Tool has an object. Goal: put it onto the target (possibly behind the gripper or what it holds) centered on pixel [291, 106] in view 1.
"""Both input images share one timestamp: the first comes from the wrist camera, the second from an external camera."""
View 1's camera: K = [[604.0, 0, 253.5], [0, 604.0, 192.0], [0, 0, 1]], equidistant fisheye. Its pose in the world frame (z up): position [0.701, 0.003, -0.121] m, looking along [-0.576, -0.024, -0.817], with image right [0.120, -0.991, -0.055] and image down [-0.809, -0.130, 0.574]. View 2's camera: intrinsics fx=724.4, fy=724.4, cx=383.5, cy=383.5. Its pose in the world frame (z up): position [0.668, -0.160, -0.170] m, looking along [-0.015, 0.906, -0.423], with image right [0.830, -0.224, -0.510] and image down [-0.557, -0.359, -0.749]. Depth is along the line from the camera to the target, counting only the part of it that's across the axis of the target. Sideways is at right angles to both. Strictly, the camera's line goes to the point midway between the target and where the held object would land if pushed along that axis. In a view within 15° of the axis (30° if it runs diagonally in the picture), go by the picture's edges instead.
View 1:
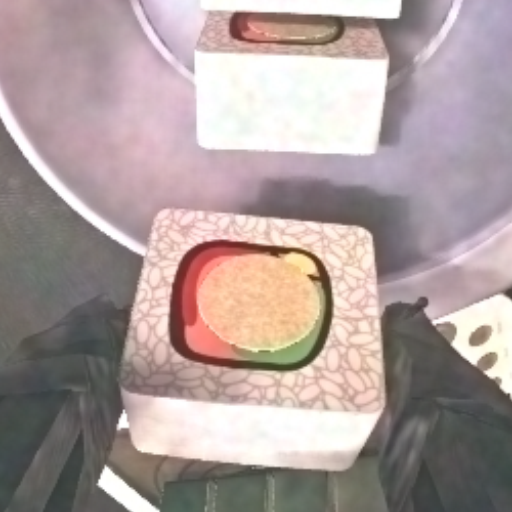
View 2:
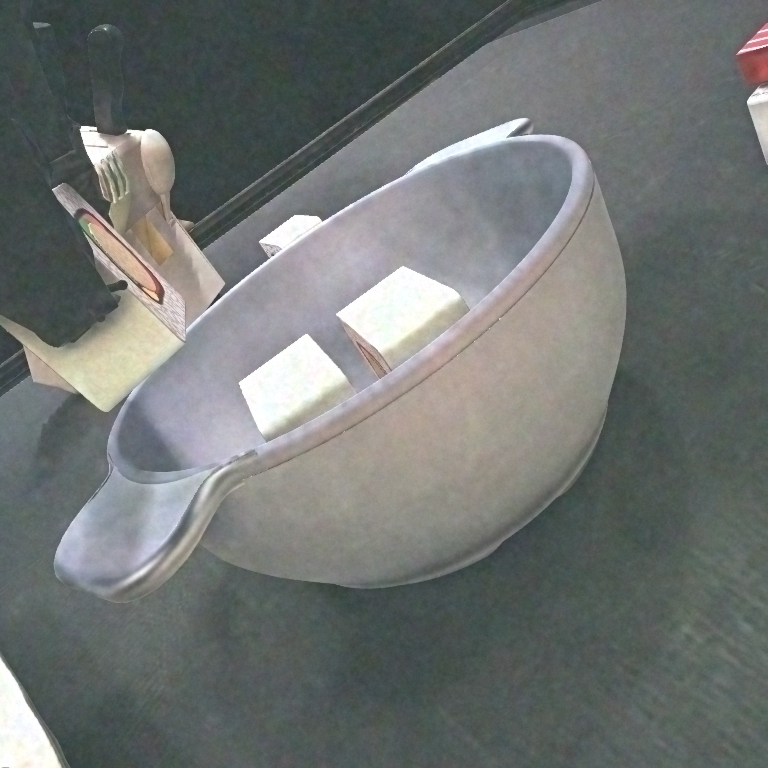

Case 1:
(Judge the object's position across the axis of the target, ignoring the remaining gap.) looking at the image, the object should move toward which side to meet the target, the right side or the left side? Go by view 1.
the right side
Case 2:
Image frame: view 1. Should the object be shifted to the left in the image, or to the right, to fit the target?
It should be shifted to the right.
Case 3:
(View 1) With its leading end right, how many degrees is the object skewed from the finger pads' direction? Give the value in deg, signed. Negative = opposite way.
+1
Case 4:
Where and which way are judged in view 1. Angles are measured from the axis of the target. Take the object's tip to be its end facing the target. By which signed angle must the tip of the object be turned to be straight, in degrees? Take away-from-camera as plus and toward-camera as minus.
+7°
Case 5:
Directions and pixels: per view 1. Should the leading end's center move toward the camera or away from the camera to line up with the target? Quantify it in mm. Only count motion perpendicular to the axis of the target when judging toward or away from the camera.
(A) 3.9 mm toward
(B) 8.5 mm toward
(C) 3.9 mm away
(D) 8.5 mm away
B
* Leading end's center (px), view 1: (267, 159)
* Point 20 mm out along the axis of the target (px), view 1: (291, 160)
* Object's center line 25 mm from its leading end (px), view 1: (259, 256)
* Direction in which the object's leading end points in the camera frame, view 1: [0.07, -0.67, 0.74]
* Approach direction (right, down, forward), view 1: [0.06, -0.57, 0.82]
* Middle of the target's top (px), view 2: (285, 377)
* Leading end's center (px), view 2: (235, 373)
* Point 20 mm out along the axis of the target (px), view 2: (232, 307)
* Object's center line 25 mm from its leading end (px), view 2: (154, 293)
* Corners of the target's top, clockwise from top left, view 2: (236, 382), (306, 331), (344, 371), (259, 434)
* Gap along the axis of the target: 6.4 mm
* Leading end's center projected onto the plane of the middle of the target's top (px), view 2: (251, 394)
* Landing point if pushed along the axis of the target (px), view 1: (268, 142)
